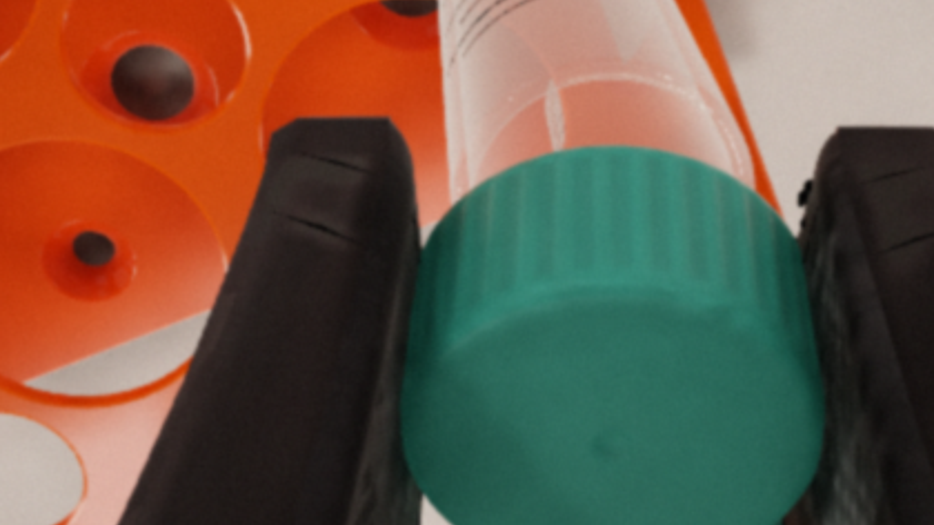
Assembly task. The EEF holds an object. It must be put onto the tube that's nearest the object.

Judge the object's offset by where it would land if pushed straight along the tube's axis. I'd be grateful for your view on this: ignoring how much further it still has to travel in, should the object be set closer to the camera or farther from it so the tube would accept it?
closer
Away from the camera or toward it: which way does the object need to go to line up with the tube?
toward
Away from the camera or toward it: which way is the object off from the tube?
away
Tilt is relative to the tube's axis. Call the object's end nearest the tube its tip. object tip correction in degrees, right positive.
-8
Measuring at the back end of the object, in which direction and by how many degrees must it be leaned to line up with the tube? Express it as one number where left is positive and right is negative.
-8°
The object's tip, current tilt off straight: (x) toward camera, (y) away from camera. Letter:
x
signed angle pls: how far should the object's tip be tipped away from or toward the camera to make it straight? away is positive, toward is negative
+10°
